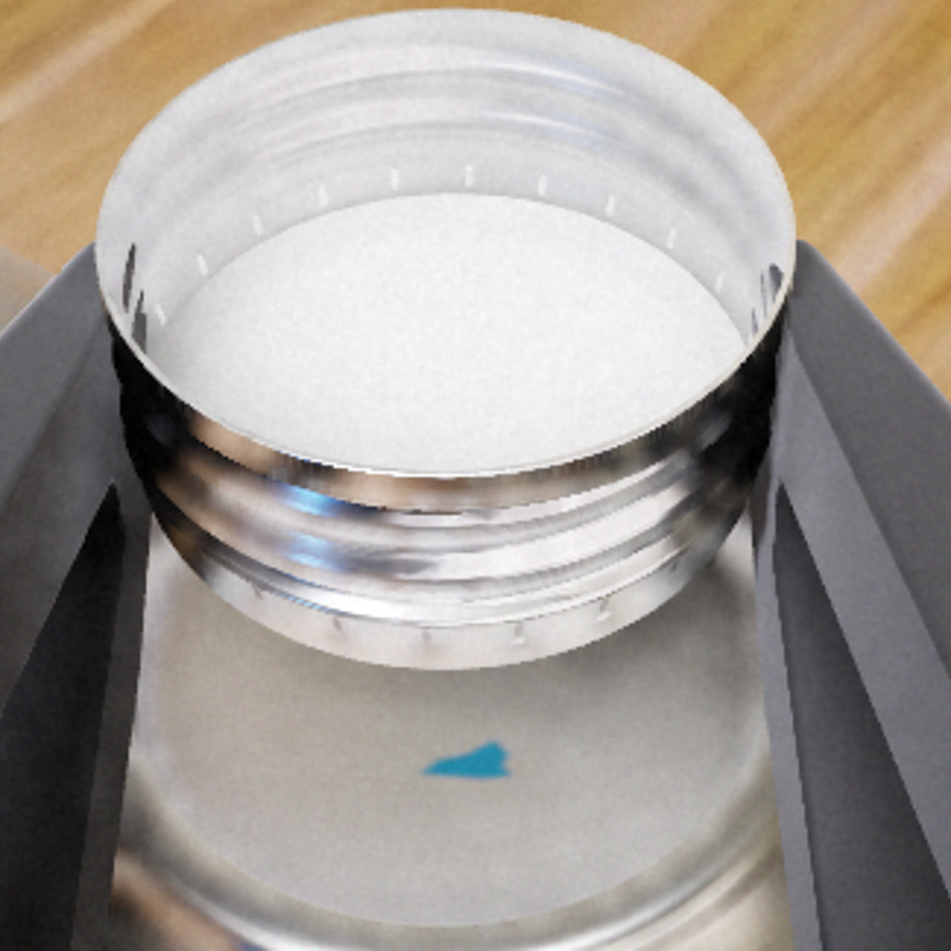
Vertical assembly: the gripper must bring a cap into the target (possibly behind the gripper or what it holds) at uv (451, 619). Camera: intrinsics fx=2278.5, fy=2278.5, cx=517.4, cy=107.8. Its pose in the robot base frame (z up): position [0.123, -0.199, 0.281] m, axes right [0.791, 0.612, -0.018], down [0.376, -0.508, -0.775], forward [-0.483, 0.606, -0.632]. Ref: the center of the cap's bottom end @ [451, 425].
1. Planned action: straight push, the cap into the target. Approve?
No. Shift the cap 3 mm further from the camera. Then guide it straight in.

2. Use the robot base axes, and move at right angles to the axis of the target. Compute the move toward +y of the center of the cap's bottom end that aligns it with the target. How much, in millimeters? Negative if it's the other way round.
2

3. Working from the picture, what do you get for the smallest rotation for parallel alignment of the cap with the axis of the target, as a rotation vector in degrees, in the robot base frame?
[1, -1, 0]

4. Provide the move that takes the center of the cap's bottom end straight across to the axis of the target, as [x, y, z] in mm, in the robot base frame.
[-2.3, 1.6, 0.0]

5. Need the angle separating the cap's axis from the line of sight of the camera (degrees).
43 degrees

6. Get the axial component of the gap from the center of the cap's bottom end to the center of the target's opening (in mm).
22 mm

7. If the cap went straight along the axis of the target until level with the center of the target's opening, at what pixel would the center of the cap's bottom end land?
[462, 652]
